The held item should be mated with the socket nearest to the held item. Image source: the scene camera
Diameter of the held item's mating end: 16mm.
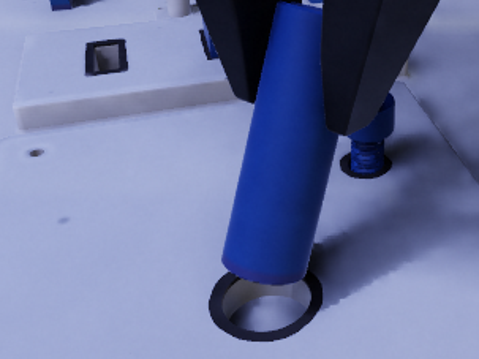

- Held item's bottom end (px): (263, 267)
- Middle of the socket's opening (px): (266, 297)
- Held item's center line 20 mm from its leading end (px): (286, 166)
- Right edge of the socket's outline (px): (311, 291)
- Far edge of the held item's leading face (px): (258, 250)
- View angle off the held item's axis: 67°
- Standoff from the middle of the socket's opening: 8.0 mm
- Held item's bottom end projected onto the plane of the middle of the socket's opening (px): (266, 298)
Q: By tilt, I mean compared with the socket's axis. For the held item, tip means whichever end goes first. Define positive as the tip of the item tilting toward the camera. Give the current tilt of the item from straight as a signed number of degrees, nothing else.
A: 19
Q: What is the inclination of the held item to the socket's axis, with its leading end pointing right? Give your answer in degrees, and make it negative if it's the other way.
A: -16
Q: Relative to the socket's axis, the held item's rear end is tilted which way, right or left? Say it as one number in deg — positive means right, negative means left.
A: 16
